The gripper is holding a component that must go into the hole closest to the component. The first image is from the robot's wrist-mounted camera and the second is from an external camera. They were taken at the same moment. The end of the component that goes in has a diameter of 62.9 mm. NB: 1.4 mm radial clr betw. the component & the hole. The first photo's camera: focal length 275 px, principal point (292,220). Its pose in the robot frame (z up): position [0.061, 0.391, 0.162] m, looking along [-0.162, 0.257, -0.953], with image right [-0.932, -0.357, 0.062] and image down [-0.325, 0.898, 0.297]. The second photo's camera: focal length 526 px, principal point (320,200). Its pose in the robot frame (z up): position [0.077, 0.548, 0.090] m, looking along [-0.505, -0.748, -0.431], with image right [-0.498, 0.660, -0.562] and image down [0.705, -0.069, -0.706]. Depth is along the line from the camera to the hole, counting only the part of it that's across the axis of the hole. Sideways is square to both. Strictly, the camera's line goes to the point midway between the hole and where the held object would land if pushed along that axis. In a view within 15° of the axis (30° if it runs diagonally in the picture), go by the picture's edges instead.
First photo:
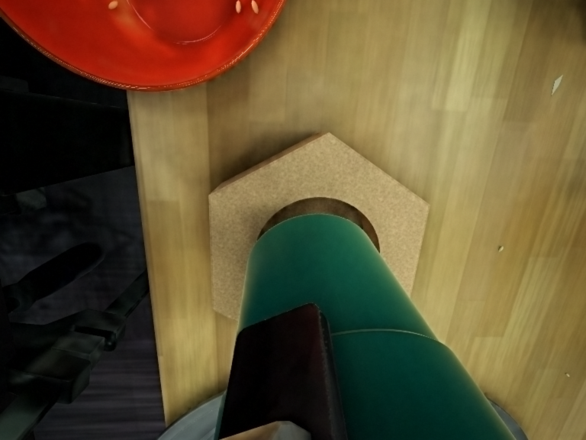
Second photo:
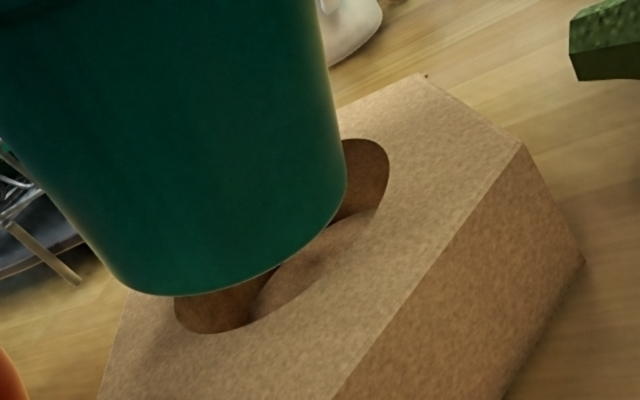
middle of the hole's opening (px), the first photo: (317,259)
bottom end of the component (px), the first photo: (310,262)
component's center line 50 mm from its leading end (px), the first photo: (335,370)
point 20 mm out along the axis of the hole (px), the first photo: (324,279)
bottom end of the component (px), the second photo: (231,214)
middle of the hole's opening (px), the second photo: (275,224)
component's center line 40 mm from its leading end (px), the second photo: (159,55)
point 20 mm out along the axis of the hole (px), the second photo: (225,166)
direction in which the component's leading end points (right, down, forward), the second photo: [0.27, 0.80, 0.53]
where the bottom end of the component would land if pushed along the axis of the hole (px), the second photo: (257,243)
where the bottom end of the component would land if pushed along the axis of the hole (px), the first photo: (307,252)

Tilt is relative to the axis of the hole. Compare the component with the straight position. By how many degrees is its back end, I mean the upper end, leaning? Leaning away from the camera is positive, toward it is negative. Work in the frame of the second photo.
-10°

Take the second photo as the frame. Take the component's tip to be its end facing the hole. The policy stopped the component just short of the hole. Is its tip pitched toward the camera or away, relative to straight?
Its tip is pitched away from the camera.

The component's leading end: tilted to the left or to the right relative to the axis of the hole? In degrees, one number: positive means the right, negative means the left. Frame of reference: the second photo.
-16

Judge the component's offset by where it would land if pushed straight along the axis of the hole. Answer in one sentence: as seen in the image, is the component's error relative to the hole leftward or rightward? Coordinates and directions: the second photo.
Its error is leftward.

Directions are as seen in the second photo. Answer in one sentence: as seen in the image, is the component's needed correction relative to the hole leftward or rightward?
Its needed correction is rightward.

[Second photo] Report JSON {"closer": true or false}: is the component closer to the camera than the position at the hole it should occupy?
{"closer": true}

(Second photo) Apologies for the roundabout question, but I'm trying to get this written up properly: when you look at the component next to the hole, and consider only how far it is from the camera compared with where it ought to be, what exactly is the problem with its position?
It's too close to the camera
